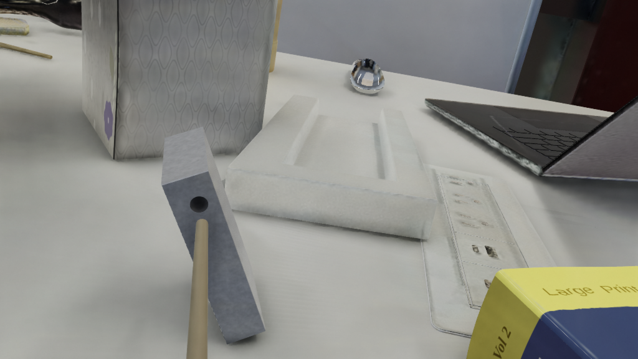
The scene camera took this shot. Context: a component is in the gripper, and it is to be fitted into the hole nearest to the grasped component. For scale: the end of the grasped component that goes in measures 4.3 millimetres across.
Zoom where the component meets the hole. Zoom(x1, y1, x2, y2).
zoom(150, 190, 250, 290)
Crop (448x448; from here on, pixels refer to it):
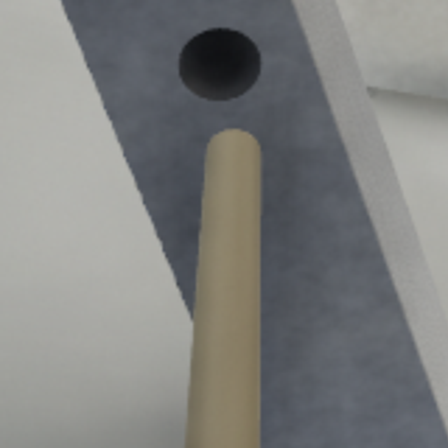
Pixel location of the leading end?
(233, 149)
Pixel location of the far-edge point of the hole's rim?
(222, 100)
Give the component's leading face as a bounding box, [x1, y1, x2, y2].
[206, 127, 260, 171]
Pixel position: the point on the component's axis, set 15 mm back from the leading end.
(228, 283)
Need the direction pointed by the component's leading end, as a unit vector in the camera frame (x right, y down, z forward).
[-0.17, -0.51, 0.85]
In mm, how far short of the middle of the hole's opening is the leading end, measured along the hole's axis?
10.4 mm
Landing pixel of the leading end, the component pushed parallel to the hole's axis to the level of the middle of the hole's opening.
(228, 83)
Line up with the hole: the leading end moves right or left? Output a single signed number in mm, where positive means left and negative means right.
0.5
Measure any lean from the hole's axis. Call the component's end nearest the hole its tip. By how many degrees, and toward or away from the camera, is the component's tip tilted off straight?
7 degrees, toward the camera.
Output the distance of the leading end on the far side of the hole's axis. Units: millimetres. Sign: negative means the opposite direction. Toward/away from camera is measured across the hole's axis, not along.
1.6
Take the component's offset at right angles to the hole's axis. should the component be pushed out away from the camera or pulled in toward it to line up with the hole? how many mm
pulled in toward the camera, 1.6 mm
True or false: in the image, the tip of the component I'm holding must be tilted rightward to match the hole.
False
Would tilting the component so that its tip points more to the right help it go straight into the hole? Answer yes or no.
no
